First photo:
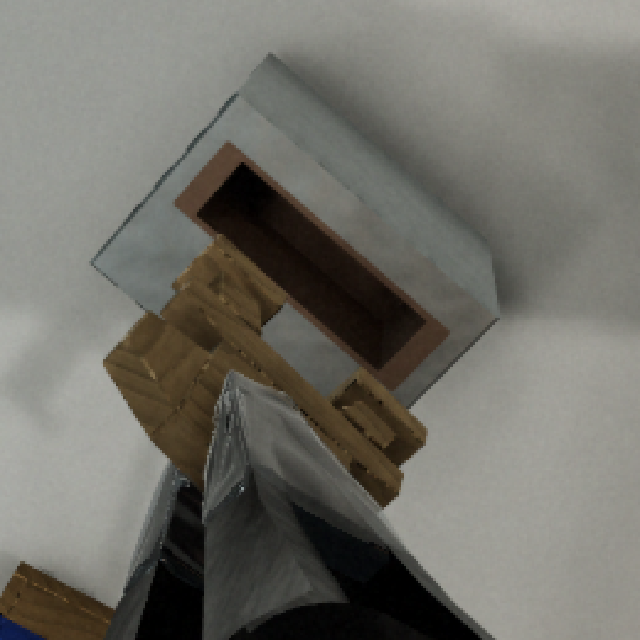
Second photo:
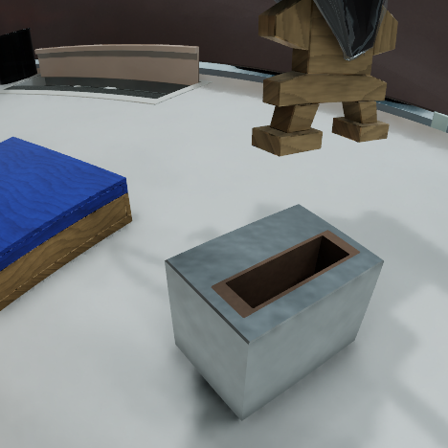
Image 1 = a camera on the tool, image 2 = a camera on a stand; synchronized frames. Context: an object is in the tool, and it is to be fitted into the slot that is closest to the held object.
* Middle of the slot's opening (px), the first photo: [310, 267]
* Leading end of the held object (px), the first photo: [302, 351]
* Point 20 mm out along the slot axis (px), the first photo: [300, 303]
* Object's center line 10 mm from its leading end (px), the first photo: [289, 379]
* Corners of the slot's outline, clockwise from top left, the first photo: [242, 161], [427, 321], [378, 371], [195, 214]
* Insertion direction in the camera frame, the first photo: [0.14, -0.19, 0.97]
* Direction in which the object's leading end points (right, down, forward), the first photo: [0.24, -0.23, 0.94]
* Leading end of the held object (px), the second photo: [326, 140]
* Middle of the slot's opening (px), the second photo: [292, 267]
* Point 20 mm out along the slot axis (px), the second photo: [299, 222]
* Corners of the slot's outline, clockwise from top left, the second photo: [224, 283], [322, 235], [350, 254], [252, 308]
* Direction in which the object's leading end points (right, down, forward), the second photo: [-0.01, 0.74, 0.67]
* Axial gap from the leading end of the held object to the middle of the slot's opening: 52.3 mm
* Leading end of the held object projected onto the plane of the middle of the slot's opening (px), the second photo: [302, 276]
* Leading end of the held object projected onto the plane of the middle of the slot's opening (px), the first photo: [329, 248]

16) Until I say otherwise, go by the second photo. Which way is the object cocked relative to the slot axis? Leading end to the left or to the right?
Right

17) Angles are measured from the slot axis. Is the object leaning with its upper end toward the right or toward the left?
Its upper end is leaning toward the left.

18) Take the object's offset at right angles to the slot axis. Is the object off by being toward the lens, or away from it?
Toward the lens, 3.7 mm.

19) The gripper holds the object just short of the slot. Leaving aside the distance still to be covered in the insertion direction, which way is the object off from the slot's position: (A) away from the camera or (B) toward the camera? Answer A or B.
B

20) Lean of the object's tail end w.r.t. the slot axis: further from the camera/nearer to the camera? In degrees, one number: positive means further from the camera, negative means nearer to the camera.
5

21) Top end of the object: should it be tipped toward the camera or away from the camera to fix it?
toward

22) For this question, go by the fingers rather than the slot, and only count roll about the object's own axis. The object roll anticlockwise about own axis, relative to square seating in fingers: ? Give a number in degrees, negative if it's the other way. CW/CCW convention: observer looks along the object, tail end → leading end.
-1

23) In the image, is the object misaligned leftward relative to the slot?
No

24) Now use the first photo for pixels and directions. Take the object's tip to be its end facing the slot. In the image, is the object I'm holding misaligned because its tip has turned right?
Yes

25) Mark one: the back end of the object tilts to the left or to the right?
left
